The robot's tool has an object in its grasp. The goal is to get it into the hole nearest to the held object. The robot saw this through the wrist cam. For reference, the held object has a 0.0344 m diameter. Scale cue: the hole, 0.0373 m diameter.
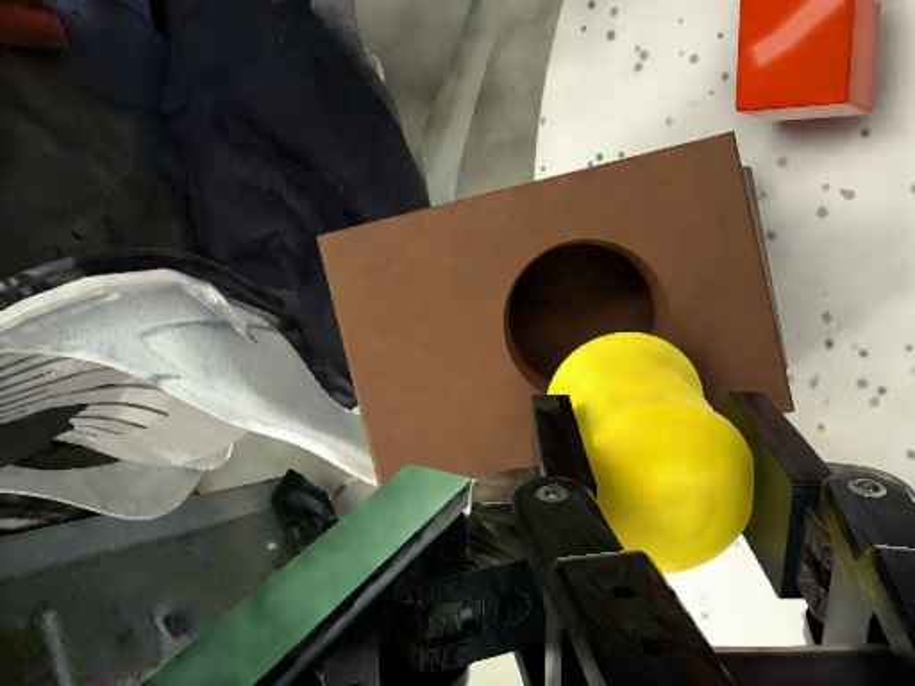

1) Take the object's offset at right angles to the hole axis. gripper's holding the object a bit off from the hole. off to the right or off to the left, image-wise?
to the right
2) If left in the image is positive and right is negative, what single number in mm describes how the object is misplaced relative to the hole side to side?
-8 mm
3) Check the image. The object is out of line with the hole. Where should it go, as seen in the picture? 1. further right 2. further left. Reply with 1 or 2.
2
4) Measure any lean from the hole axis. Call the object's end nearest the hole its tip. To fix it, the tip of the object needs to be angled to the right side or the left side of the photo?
It needs to be angled to the right side.
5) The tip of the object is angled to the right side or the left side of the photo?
It is angled to the left side.
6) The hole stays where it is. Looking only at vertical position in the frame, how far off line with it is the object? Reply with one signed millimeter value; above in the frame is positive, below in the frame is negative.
-18 mm
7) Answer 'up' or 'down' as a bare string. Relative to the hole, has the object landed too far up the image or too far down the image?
down
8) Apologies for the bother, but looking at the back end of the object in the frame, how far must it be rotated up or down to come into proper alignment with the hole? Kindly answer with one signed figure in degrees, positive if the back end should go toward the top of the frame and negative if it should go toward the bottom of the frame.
+12.1°
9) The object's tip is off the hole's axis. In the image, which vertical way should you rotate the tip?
Down
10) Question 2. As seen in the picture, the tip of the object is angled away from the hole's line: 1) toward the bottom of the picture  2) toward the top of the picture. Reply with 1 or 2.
2
